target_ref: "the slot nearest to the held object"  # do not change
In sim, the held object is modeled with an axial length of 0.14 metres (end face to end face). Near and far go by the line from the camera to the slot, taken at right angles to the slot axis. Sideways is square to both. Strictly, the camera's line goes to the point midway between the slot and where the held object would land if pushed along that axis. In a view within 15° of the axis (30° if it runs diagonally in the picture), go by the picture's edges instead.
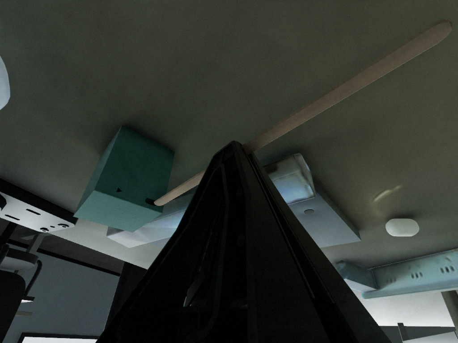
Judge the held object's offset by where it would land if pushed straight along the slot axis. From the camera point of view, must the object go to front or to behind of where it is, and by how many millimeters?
To behind, 4 mm
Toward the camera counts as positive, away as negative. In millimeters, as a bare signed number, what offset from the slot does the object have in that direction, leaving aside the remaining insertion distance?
4
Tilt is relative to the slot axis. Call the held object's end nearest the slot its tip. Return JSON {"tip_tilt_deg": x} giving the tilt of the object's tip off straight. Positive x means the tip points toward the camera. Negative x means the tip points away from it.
{"tip_tilt_deg": -4}
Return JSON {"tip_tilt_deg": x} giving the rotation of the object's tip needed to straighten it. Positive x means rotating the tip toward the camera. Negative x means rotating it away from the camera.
{"tip_tilt_deg": 4}
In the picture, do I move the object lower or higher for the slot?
Move it higher in the picture.
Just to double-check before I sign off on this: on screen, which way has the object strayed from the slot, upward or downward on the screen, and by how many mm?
Downward, 3 mm
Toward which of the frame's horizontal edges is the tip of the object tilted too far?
Toward the top edge
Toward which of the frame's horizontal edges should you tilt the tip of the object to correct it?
Toward the bottom edge
